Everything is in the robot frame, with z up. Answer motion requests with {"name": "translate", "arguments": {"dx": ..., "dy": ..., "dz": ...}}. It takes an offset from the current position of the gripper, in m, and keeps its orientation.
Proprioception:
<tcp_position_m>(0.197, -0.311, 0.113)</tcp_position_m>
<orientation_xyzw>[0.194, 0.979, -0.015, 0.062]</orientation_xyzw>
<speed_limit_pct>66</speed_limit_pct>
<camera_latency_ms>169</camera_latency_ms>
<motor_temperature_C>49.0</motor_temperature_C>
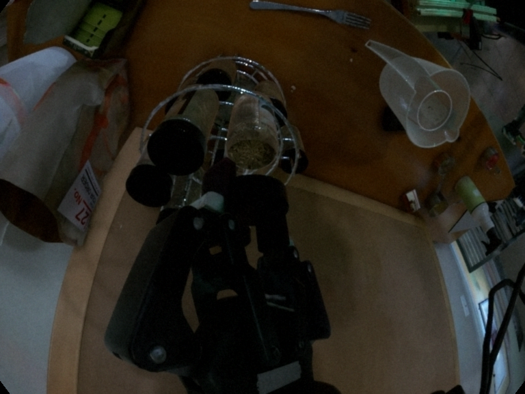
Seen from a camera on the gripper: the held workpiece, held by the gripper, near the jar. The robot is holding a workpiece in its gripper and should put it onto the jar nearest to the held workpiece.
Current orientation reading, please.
[0.194, 0.979, -0.015, 0.062]
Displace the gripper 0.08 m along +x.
{"name": "translate", "arguments": {"dx": 0.080, "dy": 0.000, "dz": 0.000}}
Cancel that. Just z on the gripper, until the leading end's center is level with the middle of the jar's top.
{"name": "translate", "arguments": {"dx": 0.000, "dy": 0.000, "dz": -0.045}}
